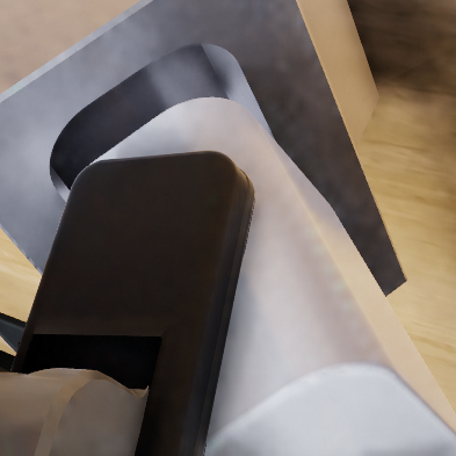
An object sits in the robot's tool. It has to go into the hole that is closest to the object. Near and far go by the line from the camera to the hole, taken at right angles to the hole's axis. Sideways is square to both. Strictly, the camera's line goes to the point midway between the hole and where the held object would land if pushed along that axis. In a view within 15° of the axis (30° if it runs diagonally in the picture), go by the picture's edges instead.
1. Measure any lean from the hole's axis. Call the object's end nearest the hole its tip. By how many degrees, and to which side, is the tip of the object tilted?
10° to the right

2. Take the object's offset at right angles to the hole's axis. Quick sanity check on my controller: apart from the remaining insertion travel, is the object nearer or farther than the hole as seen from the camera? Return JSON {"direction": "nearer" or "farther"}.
{"direction": "farther"}

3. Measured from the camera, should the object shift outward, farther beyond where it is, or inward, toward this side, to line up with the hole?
Inward

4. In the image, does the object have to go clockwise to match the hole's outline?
Yes.

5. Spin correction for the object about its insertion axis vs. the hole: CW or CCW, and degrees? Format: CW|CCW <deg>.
CW 10
